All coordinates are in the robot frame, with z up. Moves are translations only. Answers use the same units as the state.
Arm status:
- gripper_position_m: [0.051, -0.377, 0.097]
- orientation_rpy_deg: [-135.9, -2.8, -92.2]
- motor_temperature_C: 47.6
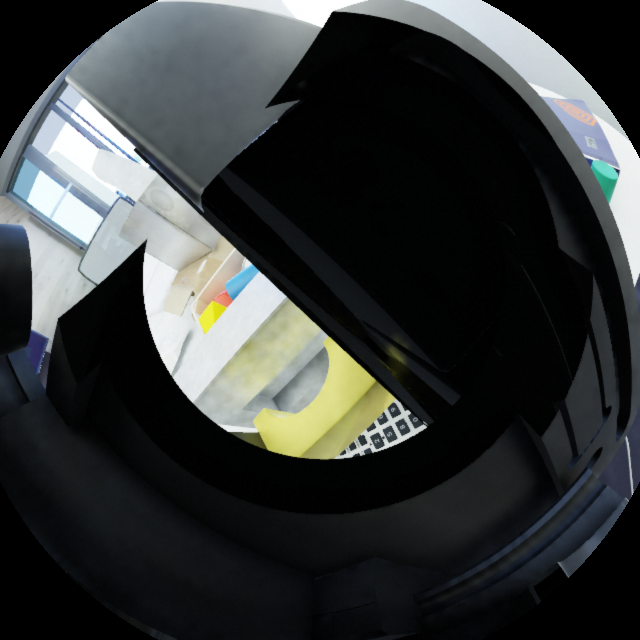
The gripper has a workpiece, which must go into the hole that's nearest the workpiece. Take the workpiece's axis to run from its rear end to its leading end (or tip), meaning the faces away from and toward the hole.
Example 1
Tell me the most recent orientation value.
[-135.9, -2.8, -92.2]

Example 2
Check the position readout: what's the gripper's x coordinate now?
0.051
